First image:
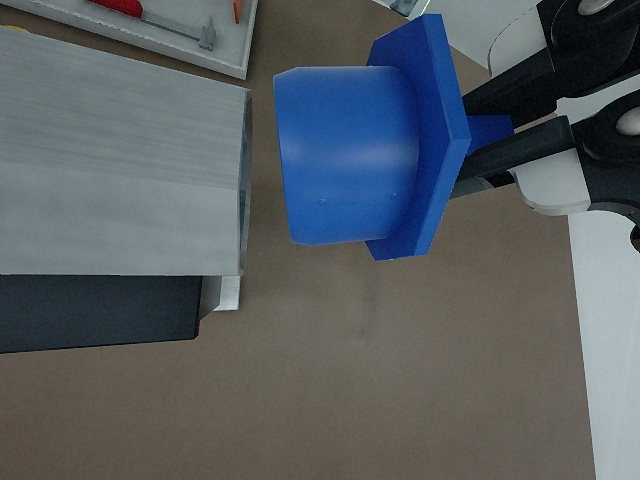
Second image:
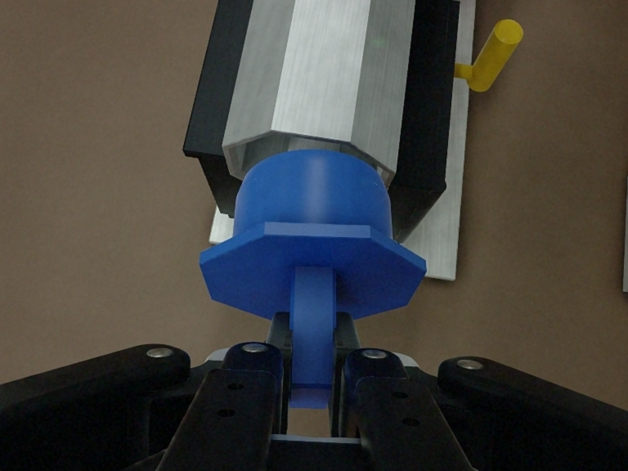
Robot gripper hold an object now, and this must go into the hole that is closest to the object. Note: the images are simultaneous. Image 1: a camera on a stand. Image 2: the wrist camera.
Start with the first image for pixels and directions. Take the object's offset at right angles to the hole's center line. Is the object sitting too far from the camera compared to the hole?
No
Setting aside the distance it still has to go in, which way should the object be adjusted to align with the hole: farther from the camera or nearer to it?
Farther
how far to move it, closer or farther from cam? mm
farther, 9.8 mm
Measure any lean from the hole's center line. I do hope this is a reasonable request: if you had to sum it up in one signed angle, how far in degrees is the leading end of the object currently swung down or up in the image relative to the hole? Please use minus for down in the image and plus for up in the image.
-12°
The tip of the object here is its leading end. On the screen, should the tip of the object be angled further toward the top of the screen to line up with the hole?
Yes
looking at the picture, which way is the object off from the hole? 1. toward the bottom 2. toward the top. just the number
2
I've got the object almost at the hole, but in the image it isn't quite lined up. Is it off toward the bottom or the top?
top
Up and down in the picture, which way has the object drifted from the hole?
Up
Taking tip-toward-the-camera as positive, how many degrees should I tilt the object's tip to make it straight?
8 degrees
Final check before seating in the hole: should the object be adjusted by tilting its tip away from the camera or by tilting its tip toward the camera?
It should be adjusted by tilting its tip 8° toward the camera.
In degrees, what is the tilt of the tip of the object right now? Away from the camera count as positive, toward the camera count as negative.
+8°
